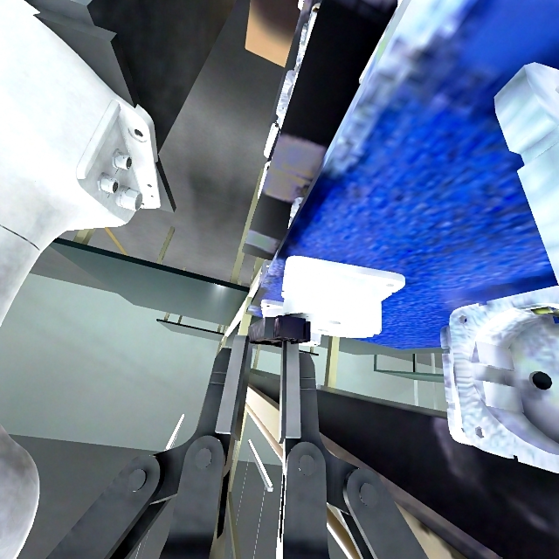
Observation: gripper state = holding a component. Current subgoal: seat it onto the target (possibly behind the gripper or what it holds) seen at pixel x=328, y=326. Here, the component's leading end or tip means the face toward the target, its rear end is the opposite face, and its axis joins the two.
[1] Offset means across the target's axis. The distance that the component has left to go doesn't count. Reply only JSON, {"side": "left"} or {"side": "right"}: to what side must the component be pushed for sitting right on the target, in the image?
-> {"side": "right"}
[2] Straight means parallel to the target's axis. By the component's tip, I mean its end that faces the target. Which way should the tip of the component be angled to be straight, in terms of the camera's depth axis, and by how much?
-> Away from the camera, 2°
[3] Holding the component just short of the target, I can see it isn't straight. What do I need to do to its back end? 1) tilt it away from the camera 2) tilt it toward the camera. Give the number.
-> 2
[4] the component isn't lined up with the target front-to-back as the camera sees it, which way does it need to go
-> back, away from the camera
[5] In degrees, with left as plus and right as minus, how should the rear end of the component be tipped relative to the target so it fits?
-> +7°
